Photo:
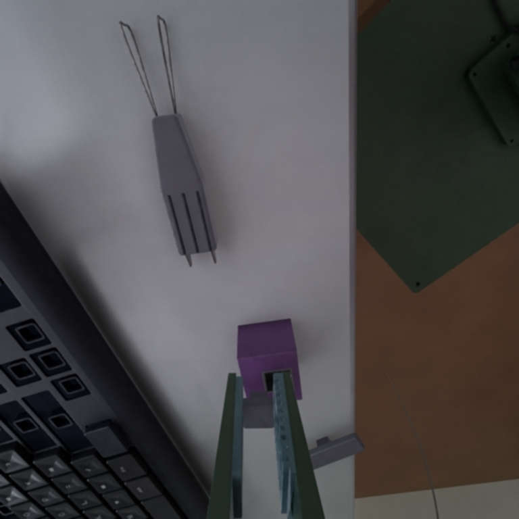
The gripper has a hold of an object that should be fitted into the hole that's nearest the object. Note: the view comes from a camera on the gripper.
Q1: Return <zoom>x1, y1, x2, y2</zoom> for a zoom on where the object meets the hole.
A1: <zoom>210, 340, 320, 450</zoom>
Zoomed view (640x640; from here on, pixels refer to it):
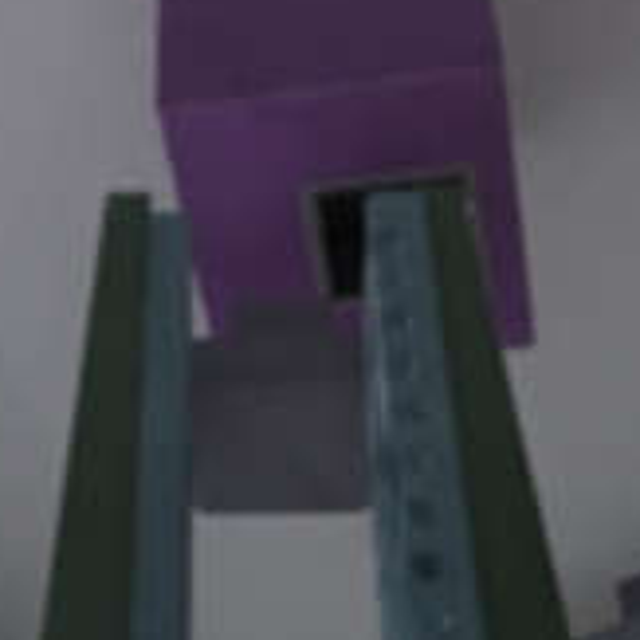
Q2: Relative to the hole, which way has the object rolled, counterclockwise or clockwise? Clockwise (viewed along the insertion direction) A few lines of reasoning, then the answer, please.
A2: Across its leading end, its midline runs from [228, 336] to [332, 334]
Matched to the hole, that would run from [229, 342] to [331, 329]
So it's rolled about 9° clockwise
=> Clockwise
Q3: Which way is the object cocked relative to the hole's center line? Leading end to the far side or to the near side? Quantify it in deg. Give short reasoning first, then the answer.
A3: If it were straight, the object would be seen about 50° from end-on
It's seen about 48° from end-on
Its rear end leans 50 - 48 = 2° to the near side, so its leading end points to the far side
=> 2° to the far side
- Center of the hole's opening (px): [396, 238]
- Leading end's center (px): [280, 335]
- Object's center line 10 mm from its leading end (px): [284, 436]
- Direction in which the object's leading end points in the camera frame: [-0.03, -0.44, 0.90]
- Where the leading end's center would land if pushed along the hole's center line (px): [277, 260]
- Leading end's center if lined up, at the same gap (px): [404, 313]
